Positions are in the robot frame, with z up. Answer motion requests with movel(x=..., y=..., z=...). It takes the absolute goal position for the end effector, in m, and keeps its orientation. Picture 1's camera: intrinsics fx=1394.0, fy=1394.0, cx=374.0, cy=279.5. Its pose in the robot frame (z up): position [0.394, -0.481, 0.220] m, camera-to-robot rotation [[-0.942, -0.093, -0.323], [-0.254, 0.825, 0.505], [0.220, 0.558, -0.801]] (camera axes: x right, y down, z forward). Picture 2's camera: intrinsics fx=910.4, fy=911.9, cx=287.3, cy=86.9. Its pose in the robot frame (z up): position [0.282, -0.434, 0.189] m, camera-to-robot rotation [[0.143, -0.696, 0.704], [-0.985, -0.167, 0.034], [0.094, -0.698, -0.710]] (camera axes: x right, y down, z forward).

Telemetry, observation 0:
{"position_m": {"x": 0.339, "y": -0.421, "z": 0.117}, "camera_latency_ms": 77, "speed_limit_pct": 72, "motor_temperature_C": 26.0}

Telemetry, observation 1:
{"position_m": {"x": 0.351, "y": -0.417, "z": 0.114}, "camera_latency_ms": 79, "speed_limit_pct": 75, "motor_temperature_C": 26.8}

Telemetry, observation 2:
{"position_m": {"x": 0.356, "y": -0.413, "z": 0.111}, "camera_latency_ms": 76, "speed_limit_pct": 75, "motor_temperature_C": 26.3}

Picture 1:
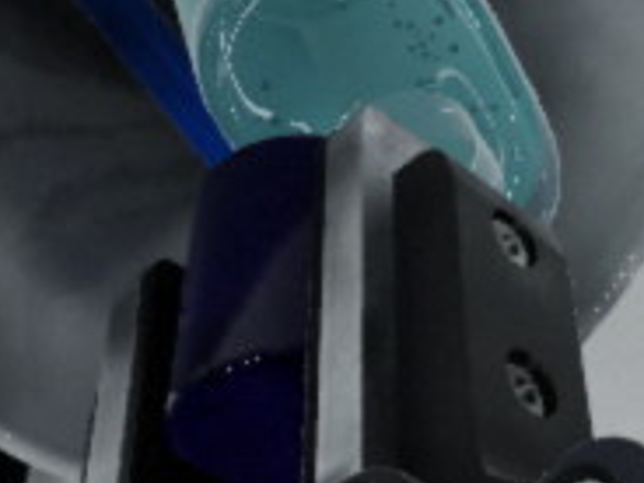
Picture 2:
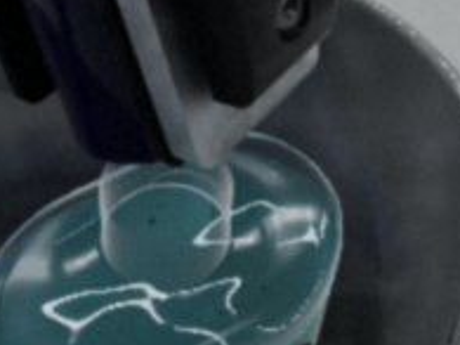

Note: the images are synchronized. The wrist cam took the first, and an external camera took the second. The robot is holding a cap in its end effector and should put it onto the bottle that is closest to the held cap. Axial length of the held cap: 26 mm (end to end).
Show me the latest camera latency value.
76 ms
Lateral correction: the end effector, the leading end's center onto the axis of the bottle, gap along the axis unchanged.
movel(x=0.344, y=-0.416, z=0.111)
